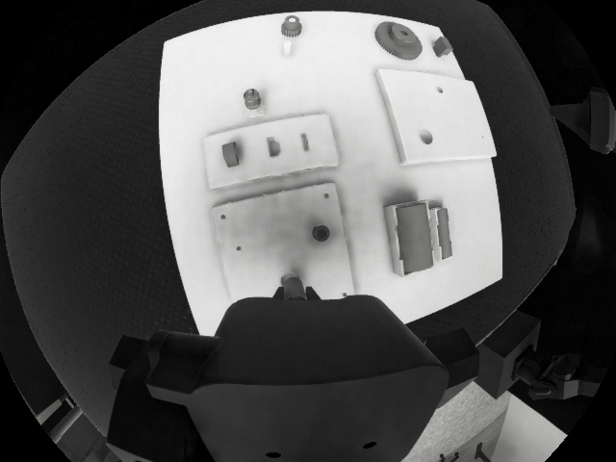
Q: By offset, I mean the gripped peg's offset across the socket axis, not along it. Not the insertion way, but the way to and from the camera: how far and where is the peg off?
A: 3.0 mm too far from the camera
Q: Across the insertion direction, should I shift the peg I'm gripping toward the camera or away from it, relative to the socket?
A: I should shift it toward the camera.
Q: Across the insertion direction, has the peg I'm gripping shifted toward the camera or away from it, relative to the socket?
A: It has shifted away from the camera.
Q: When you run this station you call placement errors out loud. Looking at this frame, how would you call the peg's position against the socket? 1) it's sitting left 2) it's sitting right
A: 2
